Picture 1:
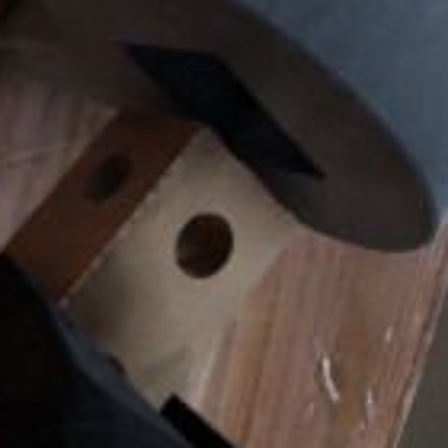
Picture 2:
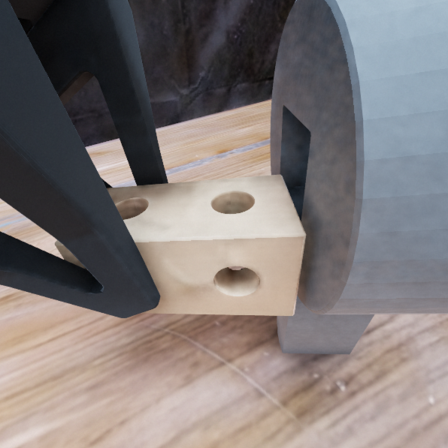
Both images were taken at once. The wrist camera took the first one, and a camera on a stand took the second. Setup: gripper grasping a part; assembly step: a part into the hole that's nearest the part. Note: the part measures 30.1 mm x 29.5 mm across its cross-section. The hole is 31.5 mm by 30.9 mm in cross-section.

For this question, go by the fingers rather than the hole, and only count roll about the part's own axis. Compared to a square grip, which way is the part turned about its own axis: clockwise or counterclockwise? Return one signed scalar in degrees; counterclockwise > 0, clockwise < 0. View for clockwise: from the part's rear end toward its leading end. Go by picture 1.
-1
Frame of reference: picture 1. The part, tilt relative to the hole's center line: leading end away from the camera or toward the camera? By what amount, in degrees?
1° away
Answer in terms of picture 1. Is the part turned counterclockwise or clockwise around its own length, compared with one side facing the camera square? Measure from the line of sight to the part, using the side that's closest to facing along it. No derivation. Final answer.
clockwise
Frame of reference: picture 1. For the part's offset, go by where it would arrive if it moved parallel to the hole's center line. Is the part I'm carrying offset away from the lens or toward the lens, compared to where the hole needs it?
It's offset away from the lens.
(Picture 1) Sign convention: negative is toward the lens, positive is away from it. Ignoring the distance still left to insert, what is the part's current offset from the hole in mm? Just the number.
22
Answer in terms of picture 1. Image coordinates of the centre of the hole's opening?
(217, 109)
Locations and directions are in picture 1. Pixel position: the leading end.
(209, 162)
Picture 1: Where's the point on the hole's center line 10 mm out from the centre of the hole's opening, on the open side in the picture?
(181, 156)
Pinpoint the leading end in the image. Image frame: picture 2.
(288, 241)
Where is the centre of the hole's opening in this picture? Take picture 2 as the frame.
(290, 169)
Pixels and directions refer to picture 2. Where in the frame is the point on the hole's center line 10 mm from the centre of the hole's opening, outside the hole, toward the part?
(257, 172)
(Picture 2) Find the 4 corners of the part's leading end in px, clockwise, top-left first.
(282, 173), (307, 234), (294, 317), (277, 245)
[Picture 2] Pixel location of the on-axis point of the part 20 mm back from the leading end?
(220, 243)
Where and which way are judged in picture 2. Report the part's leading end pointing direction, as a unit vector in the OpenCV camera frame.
[0.98, -0.05, -0.17]
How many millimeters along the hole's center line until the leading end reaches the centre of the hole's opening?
3 mm
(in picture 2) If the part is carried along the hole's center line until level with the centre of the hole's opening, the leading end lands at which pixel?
(298, 241)
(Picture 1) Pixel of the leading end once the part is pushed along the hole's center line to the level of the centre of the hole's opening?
(218, 150)
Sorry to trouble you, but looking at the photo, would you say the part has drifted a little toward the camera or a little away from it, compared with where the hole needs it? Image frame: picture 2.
toward
